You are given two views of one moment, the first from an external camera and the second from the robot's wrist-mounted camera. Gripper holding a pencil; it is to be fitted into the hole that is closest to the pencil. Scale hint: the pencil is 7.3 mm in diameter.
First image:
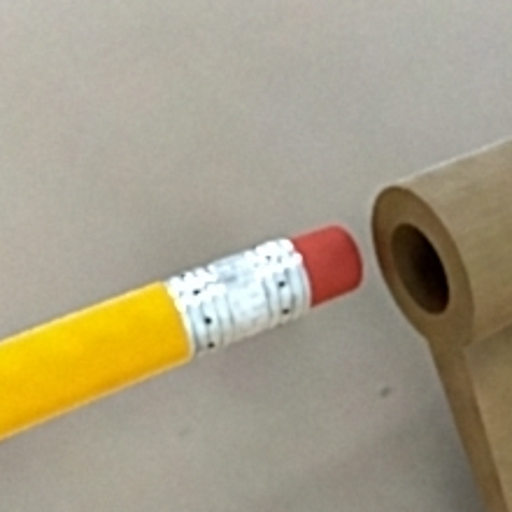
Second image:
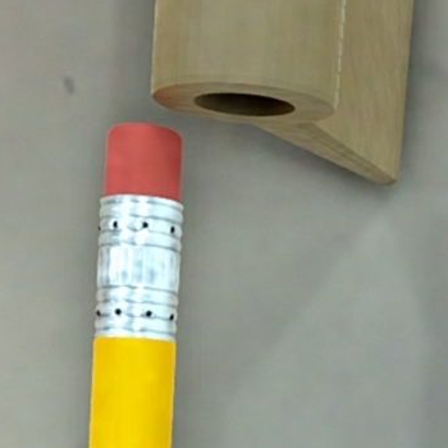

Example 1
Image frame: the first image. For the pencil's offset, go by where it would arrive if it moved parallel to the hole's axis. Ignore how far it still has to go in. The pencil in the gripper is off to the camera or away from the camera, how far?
Away from the camera, 8 mm.
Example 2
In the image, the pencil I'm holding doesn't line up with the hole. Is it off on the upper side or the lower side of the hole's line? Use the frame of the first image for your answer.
upper
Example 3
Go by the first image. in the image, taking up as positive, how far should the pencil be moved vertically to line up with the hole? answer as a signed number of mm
-4 mm
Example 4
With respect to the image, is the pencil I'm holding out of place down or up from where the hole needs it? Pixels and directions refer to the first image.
up
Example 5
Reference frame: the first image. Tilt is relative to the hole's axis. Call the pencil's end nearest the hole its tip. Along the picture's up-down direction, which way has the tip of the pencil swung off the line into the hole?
Downward
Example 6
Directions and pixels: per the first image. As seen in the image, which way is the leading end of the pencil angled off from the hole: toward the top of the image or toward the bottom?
bottom
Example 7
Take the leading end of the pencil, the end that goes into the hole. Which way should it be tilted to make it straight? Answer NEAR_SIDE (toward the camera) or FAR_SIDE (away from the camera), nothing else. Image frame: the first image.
NEAR_SIDE
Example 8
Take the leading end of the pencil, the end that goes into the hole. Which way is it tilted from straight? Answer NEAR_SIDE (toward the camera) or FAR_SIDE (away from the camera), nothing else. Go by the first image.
FAR_SIDE
